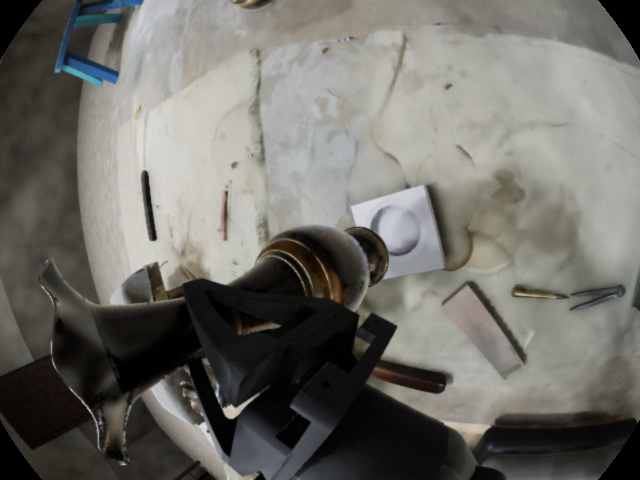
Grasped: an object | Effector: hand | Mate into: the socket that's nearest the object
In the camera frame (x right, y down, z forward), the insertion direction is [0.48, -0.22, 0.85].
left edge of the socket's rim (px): (370, 228)
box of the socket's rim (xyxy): [370, 204, 420, 256]
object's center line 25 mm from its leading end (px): (351, 261)
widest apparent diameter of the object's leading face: 61 px
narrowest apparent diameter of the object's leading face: 55 px
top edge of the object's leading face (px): (362, 226)
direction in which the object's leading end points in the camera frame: [0.54, -0.12, 0.83]
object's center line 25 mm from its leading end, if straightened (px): (352, 263)
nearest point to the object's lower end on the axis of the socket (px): (378, 245)
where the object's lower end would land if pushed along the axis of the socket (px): (380, 240)
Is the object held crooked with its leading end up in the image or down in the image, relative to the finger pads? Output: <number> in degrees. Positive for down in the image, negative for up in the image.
-1.2
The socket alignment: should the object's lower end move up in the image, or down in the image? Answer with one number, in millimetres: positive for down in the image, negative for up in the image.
-19
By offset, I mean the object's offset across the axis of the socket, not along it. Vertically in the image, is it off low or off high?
Low
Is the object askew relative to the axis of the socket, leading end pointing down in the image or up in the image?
down
